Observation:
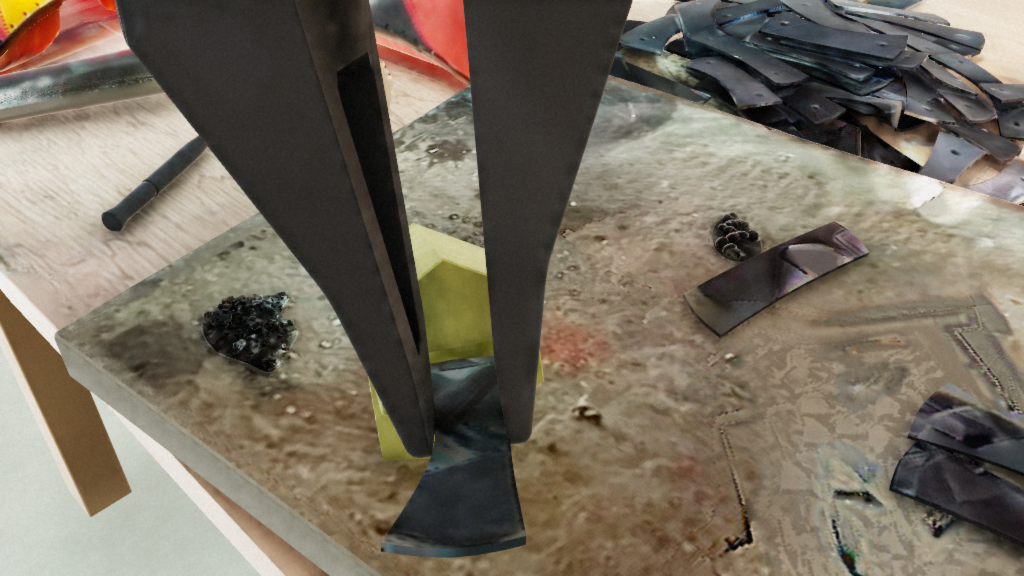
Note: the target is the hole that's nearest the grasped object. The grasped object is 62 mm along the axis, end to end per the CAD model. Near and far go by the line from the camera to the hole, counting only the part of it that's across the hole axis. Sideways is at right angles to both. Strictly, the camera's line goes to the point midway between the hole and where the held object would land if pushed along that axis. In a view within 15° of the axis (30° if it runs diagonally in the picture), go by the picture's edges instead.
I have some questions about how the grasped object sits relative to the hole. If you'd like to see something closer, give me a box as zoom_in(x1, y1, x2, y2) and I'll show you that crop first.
zoom_in(390, 250, 710, 570)
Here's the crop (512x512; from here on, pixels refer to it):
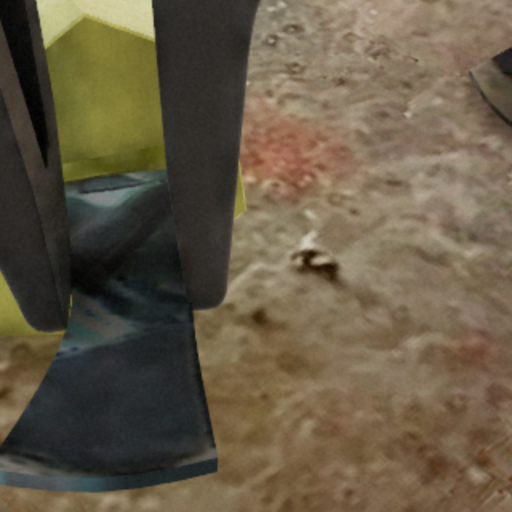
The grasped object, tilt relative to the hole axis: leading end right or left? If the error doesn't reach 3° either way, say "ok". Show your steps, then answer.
Leading end at (116, 178)
50 mm back along its center line: (107, 407)
If it were straight, that would be at (215, 342)
The difference has a component of 126.2 px left
At about 11.87 px/mm, that's 126.2 / 11.87 = 10.6 mm
Its back end leans asin(10.6 / 50) = 12° that way, so its leading end points right
So: Right
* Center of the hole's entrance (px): (108, 164)
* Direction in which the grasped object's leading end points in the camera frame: [-0.03, -0.32, 0.95]
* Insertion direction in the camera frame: [-0.21, -0.21, 0.95]
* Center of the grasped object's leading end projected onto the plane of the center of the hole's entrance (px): (108, 165)
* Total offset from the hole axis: 0.1 mm
